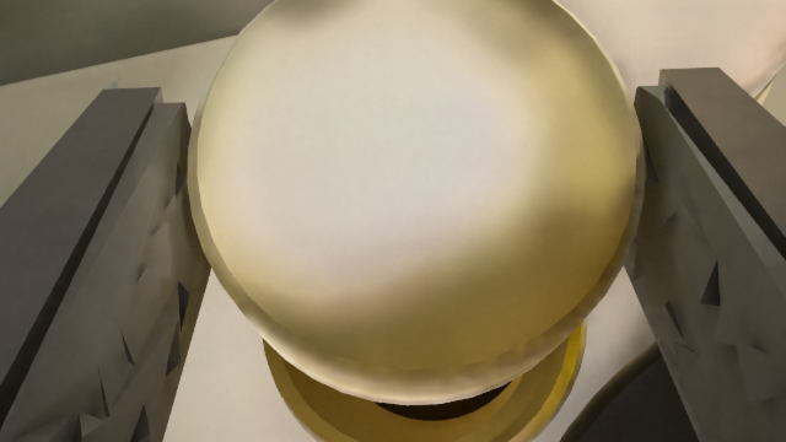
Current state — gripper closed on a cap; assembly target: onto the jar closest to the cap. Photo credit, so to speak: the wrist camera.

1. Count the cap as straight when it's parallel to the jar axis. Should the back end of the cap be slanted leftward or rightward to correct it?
It should be slanted leftward.
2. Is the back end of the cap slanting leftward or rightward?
It slants rightward.
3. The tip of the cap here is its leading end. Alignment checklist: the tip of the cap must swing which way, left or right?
right
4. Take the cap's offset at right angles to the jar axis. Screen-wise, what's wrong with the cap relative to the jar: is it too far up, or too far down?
It's too far up on the screen.
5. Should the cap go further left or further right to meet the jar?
left
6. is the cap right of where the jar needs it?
yes
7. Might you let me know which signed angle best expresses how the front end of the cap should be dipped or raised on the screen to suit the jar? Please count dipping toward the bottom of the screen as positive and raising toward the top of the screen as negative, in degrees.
-9°
